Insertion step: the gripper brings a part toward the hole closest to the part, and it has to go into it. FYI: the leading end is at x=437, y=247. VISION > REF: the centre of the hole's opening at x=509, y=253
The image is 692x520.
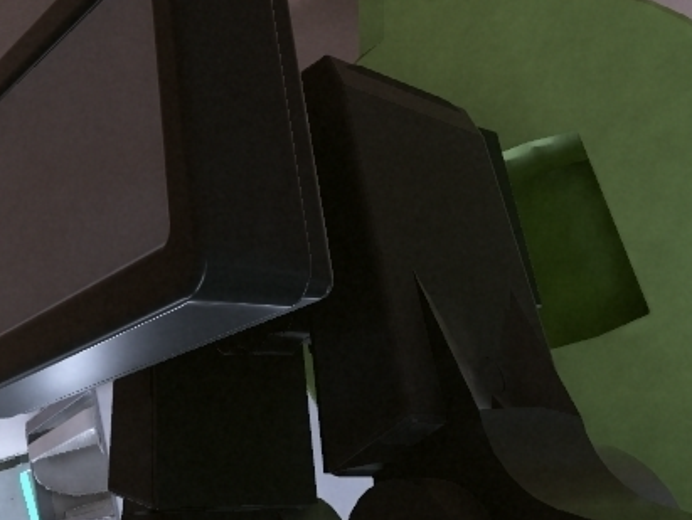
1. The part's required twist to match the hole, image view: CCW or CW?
CCW
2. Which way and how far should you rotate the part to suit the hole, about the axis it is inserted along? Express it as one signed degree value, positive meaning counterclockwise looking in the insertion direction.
+2°
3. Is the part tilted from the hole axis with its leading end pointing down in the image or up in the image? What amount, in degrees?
down, 3°
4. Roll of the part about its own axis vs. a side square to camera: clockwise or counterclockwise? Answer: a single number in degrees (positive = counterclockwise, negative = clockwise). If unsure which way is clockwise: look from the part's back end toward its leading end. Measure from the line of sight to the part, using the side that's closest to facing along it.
24
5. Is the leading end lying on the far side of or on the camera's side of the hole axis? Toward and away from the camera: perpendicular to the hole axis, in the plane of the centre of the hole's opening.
far side
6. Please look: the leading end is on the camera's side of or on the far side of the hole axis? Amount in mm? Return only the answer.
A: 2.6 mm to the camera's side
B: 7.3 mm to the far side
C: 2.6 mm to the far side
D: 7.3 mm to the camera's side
B
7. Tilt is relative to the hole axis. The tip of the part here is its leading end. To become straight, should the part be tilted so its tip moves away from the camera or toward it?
It should be tilted so its tip moves away from the camera.
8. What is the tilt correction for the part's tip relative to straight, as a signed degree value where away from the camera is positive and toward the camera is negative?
+17°
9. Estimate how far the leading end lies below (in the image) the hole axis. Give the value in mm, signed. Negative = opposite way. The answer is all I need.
-0.1
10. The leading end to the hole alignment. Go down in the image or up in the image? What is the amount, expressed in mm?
down, 0.1 mm
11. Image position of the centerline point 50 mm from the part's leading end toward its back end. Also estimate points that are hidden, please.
x=107, y=200
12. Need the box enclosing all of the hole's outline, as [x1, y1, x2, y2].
[389, 123, 653, 378]
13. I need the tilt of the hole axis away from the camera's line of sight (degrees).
18°
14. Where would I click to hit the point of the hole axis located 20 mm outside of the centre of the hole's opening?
x=455, y=249
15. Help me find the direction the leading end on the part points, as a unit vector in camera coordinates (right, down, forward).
[0.76, 0.18, 0.63]
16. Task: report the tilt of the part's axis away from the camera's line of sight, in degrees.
39°
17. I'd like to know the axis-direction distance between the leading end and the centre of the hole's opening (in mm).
7.7 mm
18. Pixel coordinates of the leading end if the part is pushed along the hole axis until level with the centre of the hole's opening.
x=458, y=249
